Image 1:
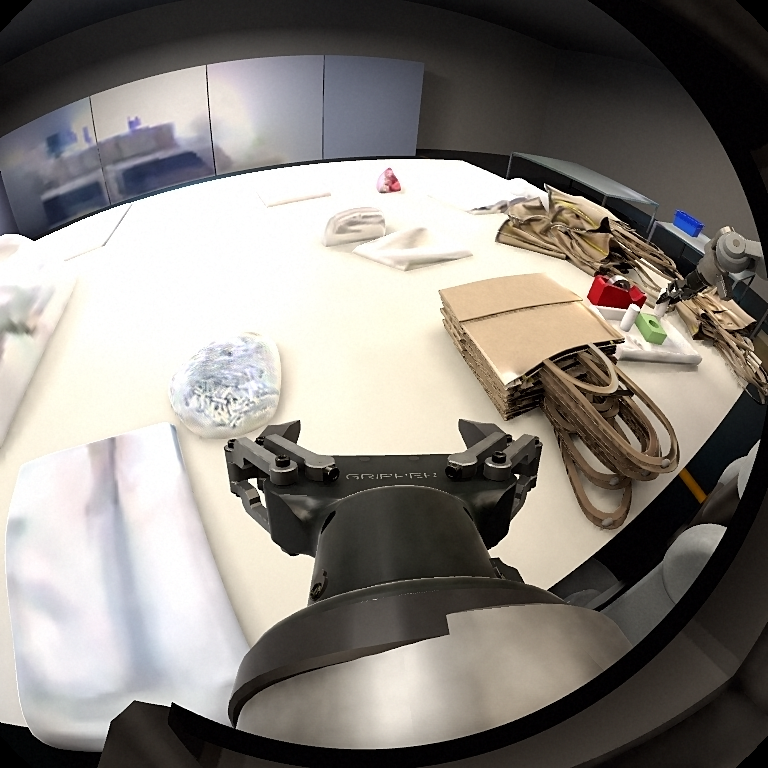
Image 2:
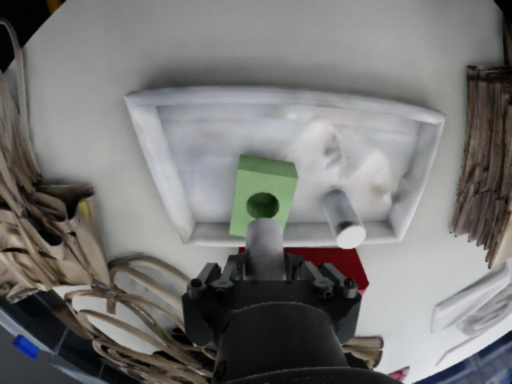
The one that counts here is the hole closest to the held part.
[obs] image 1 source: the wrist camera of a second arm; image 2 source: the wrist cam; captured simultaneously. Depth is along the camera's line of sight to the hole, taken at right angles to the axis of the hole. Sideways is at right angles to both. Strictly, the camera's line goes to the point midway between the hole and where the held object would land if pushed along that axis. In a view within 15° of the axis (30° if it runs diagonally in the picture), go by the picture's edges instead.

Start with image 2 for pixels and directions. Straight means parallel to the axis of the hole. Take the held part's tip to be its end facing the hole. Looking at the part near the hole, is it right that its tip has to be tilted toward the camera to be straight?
No
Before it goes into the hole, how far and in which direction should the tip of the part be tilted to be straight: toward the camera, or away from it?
9° away from the camera
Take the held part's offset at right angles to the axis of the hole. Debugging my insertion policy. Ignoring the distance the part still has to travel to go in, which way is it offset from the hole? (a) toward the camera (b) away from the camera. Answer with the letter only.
b
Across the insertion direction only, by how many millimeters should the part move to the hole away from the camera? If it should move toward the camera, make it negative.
-2.5 mm
